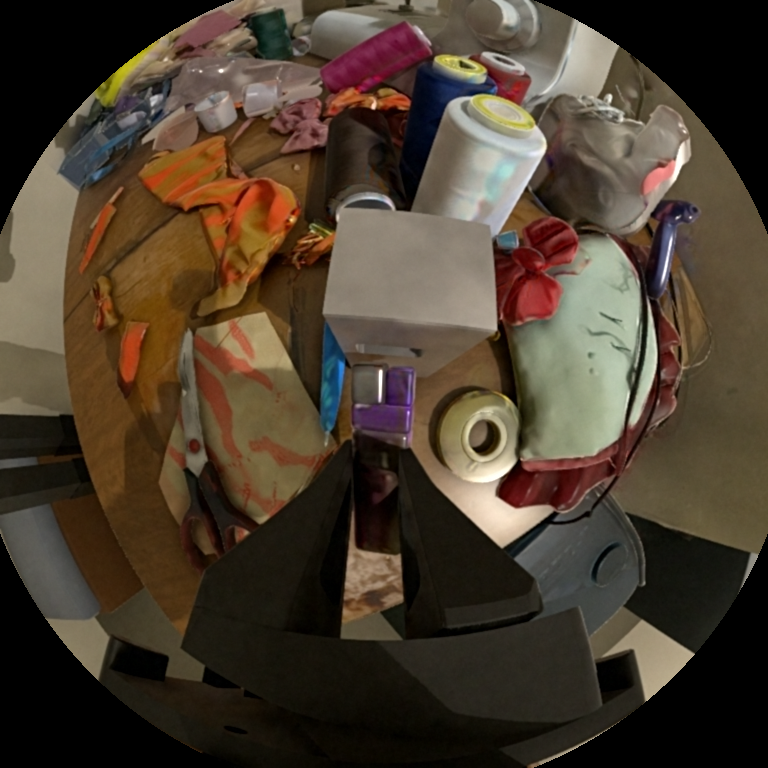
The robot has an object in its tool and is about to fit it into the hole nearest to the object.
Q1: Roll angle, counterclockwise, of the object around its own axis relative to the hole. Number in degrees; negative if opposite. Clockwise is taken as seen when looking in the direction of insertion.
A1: 12.1

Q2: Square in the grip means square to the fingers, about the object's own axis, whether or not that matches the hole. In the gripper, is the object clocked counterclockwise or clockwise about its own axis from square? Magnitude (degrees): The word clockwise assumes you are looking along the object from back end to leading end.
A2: Counterclockwise, 11.3 deg

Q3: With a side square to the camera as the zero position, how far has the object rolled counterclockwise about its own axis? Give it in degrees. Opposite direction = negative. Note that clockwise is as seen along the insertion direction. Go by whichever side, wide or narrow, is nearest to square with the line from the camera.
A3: 11.0

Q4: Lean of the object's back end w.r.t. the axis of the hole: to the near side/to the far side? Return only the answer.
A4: Far side

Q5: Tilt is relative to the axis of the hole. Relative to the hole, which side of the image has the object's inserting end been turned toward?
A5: Left

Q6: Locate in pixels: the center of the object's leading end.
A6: (383, 363)

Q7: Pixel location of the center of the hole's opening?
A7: (390, 351)

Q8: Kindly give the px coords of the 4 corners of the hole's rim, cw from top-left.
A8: (355, 343), (427, 349), (420, 357), (357, 352)

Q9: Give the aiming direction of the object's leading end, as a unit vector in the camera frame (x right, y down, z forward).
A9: [0.03, -0.99, -0.17]

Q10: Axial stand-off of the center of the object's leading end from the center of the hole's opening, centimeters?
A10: 0.58 cm

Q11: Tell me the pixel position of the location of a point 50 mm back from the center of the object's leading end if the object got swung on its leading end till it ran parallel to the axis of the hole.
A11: (372, 502)

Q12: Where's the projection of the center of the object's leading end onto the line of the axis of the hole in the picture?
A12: (389, 366)

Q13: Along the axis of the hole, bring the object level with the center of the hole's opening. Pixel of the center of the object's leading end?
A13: (384, 347)
